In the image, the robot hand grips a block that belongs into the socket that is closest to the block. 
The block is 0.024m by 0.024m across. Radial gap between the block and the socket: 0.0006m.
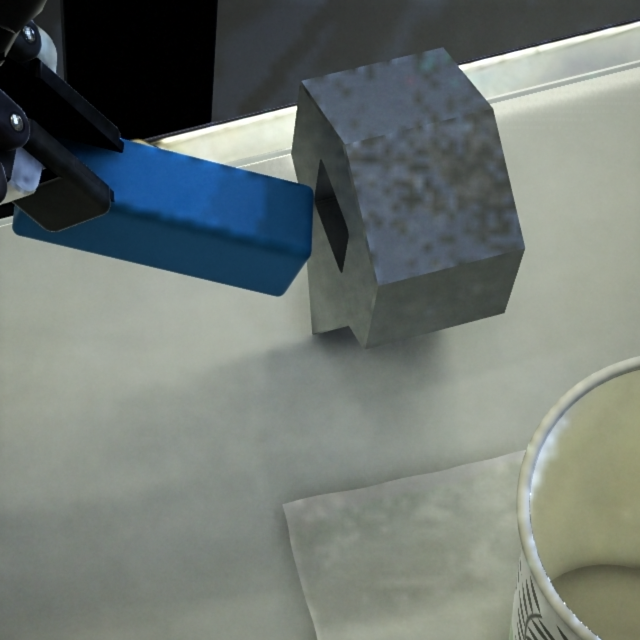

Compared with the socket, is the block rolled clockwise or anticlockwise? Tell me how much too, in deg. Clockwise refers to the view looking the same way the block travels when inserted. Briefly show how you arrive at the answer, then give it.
Across its leading end, its midline runs from [298, 278] to [301, 208]
Matched to the socket, that would run from [297, 280] to [301, 207]
So it's rolled about 3° anticlockwise
Answer: 3° anticlockwise

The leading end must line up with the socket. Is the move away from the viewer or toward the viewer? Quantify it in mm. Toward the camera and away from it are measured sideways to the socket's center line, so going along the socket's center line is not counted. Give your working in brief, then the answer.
Leading end at [299, 243], socket at [331, 216]
Gap along the axis ≈ 12.0 mm
Pushed straight in, it lands at [341, 232]
Its miss has a component of 5.6 px toward the viewer
Scale that way ≈ 0.8 px/mm
Offset = 5.6 / 0.8 = 7.0 mm
Answer: 7.0 mm away

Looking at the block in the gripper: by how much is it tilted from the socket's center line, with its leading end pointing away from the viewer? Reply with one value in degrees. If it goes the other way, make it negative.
+6

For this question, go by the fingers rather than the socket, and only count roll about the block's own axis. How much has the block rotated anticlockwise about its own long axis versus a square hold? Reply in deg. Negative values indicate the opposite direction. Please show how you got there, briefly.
Across its leading end, its midline runs from [298, 278] to [301, 208]
Square in the fingers, that would run from [297, 279] to [301, 207]
So it's rolled about 2° anticlockwise
Answer: +2

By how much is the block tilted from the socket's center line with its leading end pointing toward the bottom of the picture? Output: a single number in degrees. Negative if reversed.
+27

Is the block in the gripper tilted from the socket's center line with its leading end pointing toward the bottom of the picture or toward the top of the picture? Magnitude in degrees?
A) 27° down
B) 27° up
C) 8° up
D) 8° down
A
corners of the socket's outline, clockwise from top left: [320, 155], [349, 232], [341, 276], [313, 201]
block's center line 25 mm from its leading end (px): [213, 222]
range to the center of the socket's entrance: 65.1 cm
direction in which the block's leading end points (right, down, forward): [0.93, 0.22, 0.29]
